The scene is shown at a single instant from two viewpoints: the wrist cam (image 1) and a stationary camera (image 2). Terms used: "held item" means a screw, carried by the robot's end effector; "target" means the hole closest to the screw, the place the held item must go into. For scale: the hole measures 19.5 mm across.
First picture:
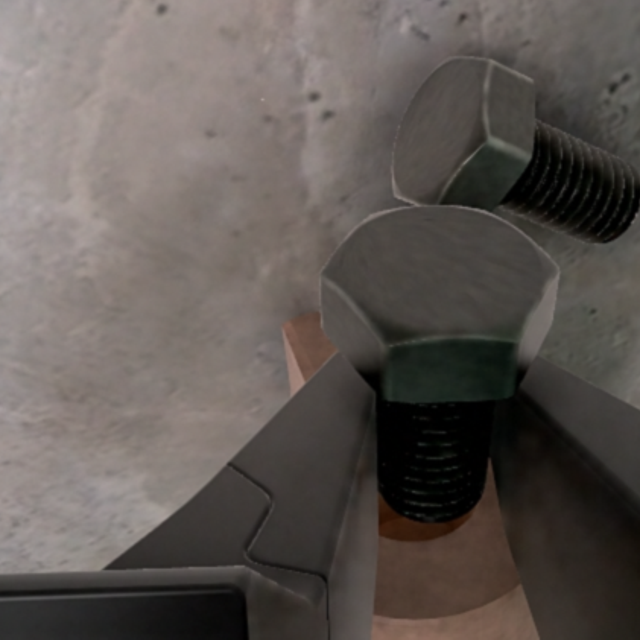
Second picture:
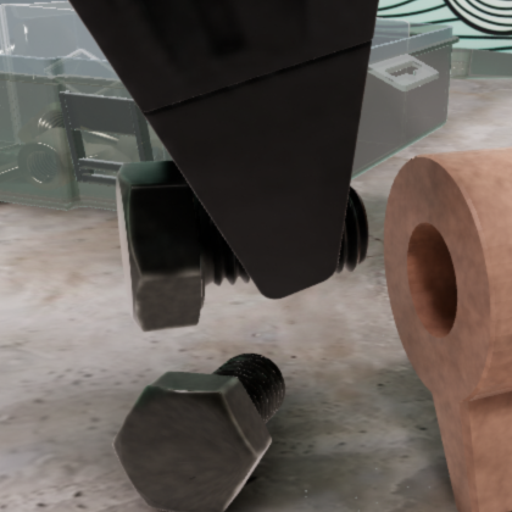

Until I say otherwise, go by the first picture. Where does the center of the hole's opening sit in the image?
(411,481)

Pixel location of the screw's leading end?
(430,481)

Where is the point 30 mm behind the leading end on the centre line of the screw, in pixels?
(441,291)

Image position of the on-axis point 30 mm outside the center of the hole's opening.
(403,315)

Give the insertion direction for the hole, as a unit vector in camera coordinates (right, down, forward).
[0.07, 0.83, 0.55]

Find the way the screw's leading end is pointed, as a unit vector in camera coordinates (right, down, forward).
[0.02, 0.82, 0.57]

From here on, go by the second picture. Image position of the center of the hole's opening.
(430,280)

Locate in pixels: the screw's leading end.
(356,227)

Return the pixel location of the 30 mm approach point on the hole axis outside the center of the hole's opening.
(249,309)

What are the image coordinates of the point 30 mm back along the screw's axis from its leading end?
(153,245)

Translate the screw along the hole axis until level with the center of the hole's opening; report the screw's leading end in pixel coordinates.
(427,218)

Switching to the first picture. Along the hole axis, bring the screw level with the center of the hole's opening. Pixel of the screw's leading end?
(432,544)

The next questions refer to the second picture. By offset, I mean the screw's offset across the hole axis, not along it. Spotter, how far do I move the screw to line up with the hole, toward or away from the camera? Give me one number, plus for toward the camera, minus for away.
-2 mm

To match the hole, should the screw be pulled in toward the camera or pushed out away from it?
Pushed out

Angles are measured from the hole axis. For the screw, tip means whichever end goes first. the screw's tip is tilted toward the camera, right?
yes

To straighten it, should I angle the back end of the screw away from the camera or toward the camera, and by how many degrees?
Toward the camera, 2 degrees

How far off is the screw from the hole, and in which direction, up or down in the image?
10 mm up

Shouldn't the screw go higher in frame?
No

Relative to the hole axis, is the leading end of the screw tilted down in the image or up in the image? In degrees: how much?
down, 2 deg

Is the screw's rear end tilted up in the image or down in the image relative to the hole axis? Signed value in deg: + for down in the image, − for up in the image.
-2

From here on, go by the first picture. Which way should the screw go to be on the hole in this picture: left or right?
left

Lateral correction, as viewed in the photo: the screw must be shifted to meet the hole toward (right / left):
Left
